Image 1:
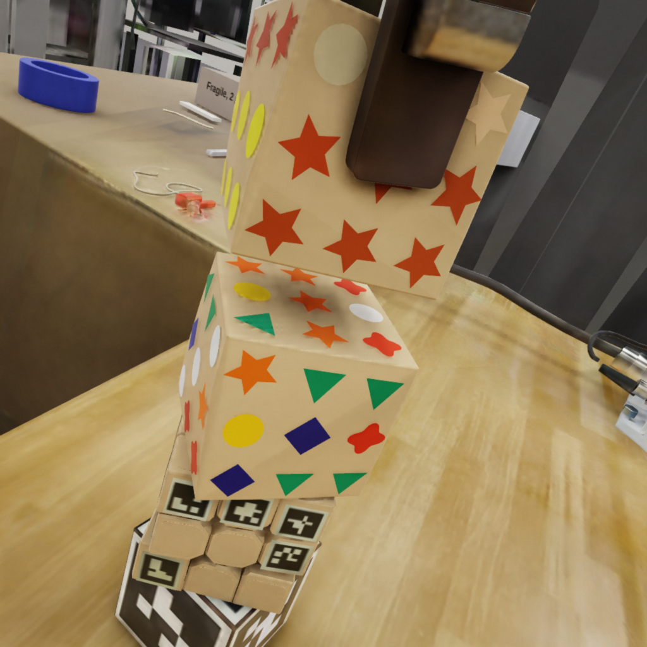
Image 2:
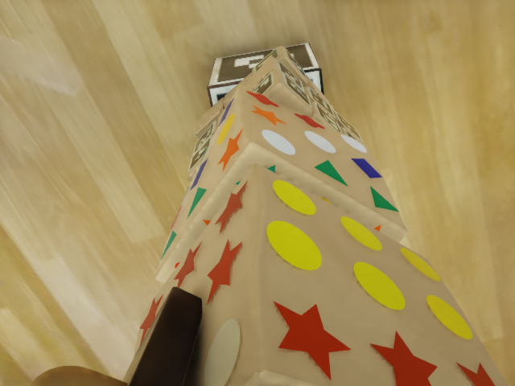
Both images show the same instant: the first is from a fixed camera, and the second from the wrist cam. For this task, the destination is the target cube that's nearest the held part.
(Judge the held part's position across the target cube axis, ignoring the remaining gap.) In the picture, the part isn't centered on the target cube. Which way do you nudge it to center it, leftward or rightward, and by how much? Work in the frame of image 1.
Rightward, 3.7 mm
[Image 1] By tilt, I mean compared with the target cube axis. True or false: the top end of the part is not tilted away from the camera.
False
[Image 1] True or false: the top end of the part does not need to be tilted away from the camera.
True
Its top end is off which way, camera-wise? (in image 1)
Away from the camera.
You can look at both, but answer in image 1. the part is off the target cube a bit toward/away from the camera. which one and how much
toward, 4.0 mm
